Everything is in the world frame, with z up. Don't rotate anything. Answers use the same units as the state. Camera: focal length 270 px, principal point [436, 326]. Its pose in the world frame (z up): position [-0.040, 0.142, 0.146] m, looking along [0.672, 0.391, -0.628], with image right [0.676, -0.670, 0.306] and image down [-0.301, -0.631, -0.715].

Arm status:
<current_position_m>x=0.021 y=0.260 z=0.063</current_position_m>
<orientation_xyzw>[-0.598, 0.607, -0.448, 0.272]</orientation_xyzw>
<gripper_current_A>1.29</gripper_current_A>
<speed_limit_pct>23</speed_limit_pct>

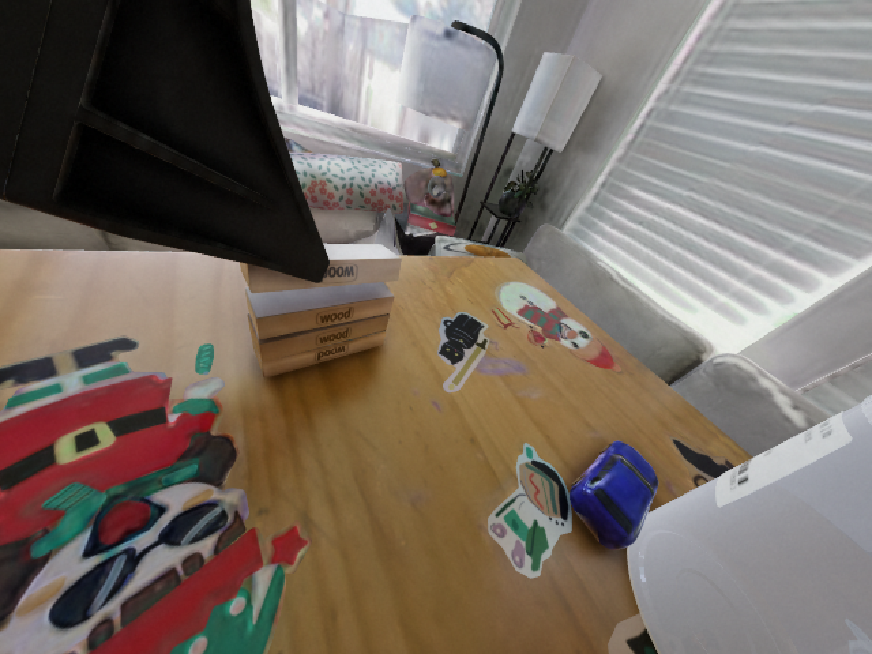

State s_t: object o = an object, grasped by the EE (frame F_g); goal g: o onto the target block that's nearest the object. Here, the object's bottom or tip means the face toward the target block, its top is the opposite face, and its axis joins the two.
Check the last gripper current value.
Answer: 1.29 A
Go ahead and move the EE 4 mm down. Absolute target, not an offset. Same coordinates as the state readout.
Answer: x=0.021 y=0.260 z=0.059
